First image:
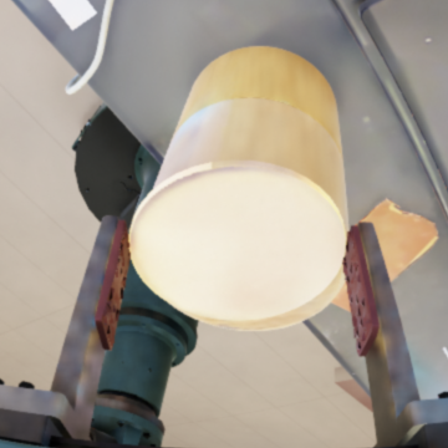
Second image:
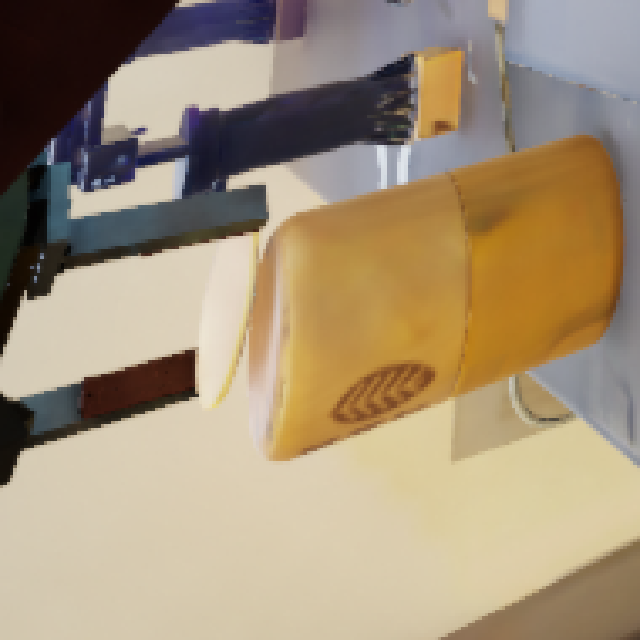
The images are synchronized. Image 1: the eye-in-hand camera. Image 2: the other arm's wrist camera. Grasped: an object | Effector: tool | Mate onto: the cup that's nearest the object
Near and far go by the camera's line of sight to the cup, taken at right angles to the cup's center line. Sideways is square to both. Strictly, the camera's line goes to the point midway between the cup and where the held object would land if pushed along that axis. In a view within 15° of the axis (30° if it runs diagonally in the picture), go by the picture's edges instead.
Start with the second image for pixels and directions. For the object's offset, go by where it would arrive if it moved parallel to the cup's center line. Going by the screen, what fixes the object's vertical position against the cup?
Bring it lower

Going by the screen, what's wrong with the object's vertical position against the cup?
It's high

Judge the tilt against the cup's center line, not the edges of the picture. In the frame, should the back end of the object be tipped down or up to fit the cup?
down

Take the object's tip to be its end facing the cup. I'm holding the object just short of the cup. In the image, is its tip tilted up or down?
Down

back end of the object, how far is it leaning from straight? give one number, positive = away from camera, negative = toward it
-4°

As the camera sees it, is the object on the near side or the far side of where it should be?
the far side

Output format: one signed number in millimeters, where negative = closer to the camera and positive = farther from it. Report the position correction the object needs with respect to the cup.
-16.6

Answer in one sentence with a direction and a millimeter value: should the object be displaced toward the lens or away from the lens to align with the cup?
It should be displaced 16.6 mm toward the lens.
